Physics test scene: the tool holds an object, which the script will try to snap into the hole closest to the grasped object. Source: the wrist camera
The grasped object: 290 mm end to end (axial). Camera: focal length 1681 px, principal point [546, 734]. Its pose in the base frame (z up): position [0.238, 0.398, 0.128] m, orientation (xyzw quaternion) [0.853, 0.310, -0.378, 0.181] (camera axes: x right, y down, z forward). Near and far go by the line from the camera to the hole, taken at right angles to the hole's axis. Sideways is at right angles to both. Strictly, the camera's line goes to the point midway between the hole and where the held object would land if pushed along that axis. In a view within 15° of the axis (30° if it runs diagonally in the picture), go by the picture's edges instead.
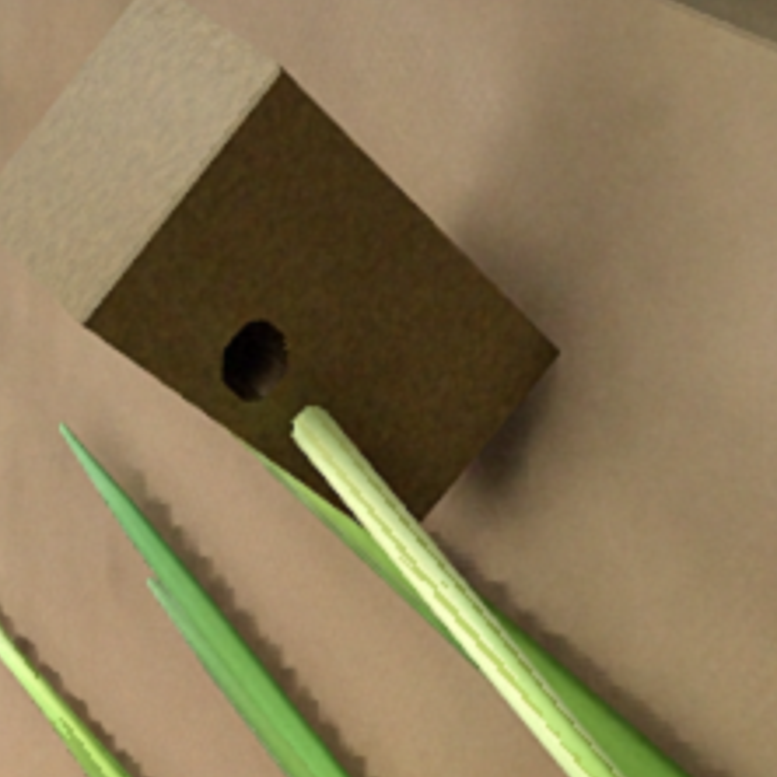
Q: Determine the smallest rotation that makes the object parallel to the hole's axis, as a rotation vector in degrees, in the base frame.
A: [-1, 5, 3]
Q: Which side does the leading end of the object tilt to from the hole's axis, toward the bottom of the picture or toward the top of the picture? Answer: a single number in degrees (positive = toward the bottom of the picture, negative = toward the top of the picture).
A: -5
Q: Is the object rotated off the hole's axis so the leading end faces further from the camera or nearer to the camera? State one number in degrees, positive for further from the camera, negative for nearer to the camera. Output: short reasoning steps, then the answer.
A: Leading end at [307, 421]
30 mm back along its center line: [436, 579]
If it were straight, that would be at [463, 565]
The difference has a component of 9.8 px nearer to the camera
At about 7.44 px/mm, that's 9.8 / 7.44 = 1.3 mm
Its rear end leans asin(1.3 / 30) = 2° that way, so its leading end points further from the camera
Answer: 2
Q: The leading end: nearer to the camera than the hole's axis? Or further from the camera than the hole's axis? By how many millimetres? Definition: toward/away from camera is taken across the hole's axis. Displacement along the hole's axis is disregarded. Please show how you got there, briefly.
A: Leading end at [307, 421], hole at [255, 361]
Gap along the axis ≈ 1.0 mm
Pushed straight in, it lands at [302, 417]
Its miss has a component of 72.2 px further from the camera
Scale that way ≈ 7.93 px/mm
Offset = 72.2 / 7.93 = 9.1 mm
Answer: 9.1 mm further
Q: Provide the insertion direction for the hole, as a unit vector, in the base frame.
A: [-0.99, -0.14, 0.00]
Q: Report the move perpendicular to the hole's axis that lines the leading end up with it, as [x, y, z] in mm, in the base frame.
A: [-0.8, 5.7, 7.1]
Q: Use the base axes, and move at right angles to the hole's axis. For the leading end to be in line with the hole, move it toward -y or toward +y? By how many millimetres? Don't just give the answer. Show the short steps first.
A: Move toward the bottom of the picture ≈ -1.0 mm, along [0.12, -0.84, 0.54]
Move further from the camera ≈ -9.1 mm, along [0.07, -0.53, -0.84]
y: -1.0 × -0.84 + -9.1 × -0.53 = 5.7 mm
Answer: 5.7 mm +y
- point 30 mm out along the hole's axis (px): [413, 504]
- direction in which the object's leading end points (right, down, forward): [-0.49, -0.60, 0.63]
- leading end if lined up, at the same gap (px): [260, 365]
